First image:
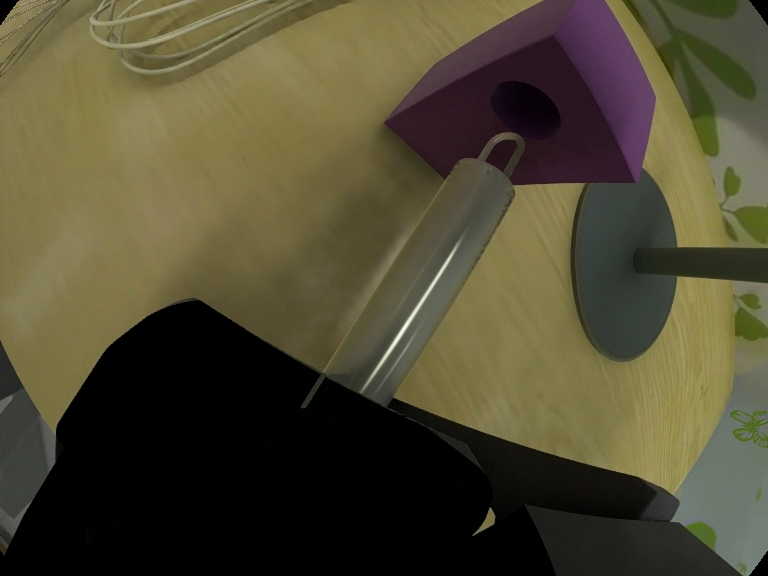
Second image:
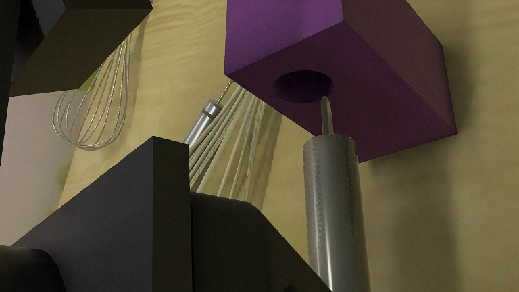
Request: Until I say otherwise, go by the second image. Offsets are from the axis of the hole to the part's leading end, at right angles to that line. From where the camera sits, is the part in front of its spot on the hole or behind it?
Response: behind

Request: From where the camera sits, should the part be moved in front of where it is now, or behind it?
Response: in front

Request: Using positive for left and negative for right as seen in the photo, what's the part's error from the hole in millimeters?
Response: -7 mm

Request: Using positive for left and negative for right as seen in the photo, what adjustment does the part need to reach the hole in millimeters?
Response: +7 mm

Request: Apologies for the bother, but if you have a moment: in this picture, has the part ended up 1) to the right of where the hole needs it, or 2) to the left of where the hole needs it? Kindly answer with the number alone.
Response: 1
